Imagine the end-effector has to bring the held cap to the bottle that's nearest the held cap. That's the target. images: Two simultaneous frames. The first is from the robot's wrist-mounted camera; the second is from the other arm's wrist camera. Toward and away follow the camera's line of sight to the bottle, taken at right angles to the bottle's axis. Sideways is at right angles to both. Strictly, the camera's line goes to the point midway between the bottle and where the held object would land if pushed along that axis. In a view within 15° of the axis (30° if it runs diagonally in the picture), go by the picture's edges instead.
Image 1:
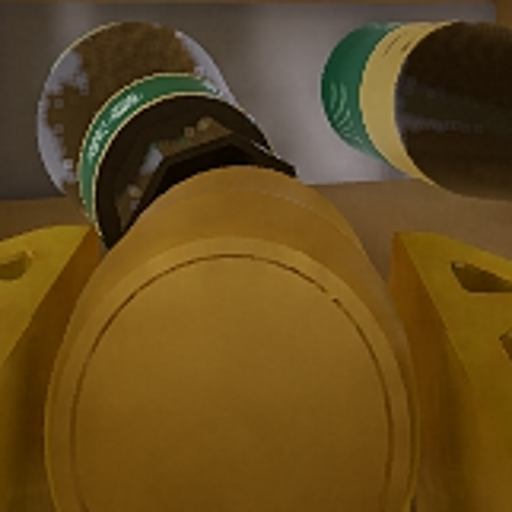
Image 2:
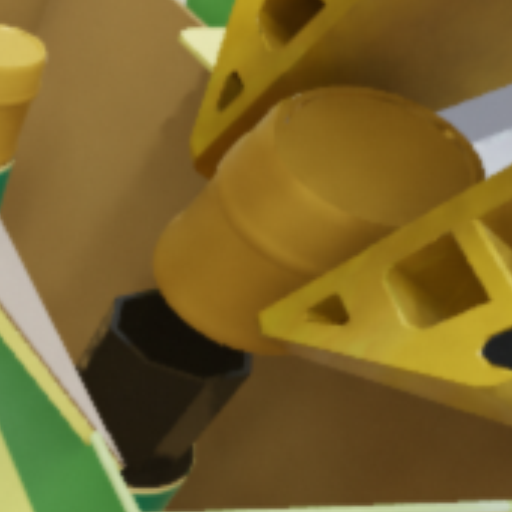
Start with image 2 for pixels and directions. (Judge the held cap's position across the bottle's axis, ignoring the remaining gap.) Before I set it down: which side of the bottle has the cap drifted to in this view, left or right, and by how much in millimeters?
Right, 3.7 millimeters
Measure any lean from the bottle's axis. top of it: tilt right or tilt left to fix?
left
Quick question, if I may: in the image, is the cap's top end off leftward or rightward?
It is off 8° rightward.
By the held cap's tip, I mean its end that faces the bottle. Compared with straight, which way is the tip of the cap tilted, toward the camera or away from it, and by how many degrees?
Away from the camera, 12°
